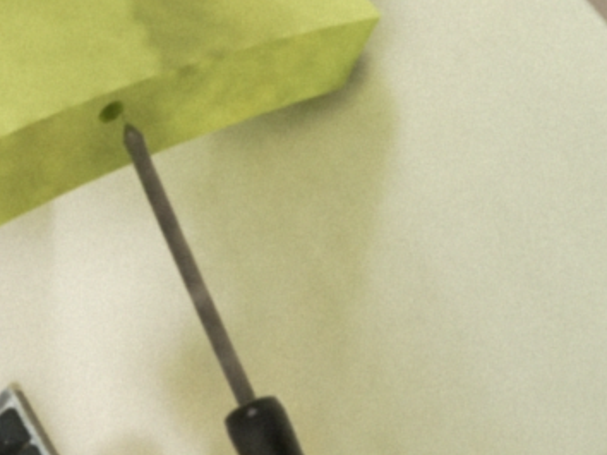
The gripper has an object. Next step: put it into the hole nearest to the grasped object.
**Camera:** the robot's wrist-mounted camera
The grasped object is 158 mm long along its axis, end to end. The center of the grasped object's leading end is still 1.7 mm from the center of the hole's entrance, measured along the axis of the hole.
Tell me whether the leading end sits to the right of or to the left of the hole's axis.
Right

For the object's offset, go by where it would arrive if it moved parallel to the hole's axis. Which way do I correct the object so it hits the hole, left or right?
left

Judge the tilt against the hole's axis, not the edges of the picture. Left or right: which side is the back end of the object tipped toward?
Left

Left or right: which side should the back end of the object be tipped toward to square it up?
Right

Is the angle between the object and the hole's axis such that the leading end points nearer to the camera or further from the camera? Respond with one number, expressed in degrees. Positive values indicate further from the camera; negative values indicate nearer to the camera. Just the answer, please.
-6

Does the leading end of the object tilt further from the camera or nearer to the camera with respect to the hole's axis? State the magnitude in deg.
6° nearer
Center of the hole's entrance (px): (111, 112)
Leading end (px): (122, 112)
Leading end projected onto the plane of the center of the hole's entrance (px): (118, 107)
